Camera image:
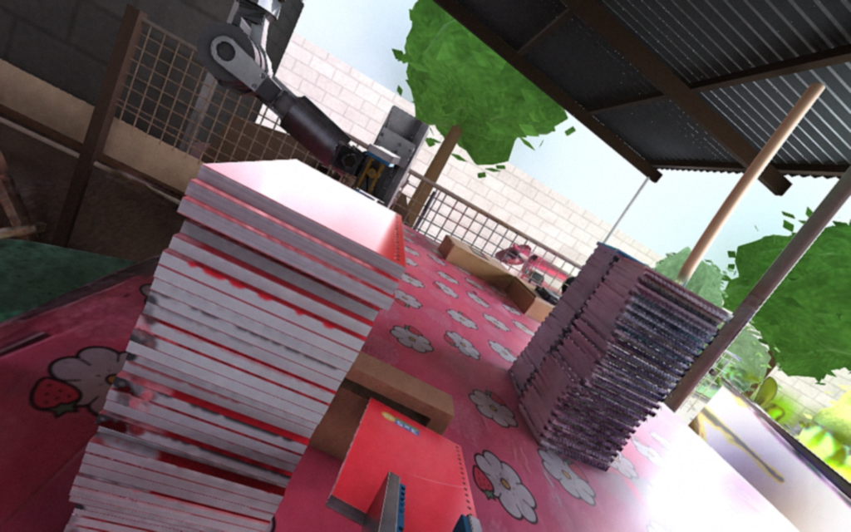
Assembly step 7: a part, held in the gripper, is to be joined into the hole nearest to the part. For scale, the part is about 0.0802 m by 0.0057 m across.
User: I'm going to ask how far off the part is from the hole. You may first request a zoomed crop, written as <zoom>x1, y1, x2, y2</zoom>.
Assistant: <zoom>270, 232, 570, 532</zoom>
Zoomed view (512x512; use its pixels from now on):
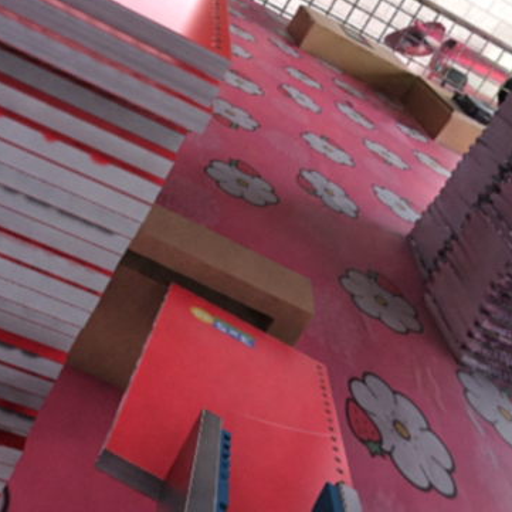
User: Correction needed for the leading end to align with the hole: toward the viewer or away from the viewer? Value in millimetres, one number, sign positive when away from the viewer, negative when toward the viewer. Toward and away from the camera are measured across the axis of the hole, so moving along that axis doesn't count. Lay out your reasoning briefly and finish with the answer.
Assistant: Leading end at (245, 329), hole at (194, 290)
Gap along the axis ≈ 18.6 mm
Pushed straight in, it lands at (246, 304)
Its miss has a component of 9.1 px away from the viewer
Scale that way ≈ 1.81 px/mm
Offset = 9.1 / 1.81 = 5.0 mm
Answer: -5.0
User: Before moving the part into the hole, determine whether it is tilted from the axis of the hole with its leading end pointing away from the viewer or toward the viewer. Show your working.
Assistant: If it were straight, the part would be seen about 37° from end-on
It's seen about 22° from end-on
Its rear end leans 37 - 22 = 15° toward the viewer, so its leading end points away from the viewer
Answer: Away
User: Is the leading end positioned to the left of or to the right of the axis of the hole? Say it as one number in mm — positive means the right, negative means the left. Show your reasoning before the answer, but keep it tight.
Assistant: Leading end at (245, 329), hole at (194, 290)
Gap along the axis ≈ 18.6 mm
Pushed straight in, it lands at (246, 304)
Its miss has a component of 53.6 px to the right
Scale that way ≈ 2.06 px/mm
Offset = 53.6 / 2.06 = 26.0 mm
Answer: 26.0
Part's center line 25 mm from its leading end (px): (244, 353)
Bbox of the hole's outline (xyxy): [112, 244, 274, 333]
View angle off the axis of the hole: 35°
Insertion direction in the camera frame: [0.00, -0.25, 0.97]
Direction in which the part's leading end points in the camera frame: [-0.01, 0.02, 1.00]
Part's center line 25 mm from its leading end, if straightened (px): (244, 368)
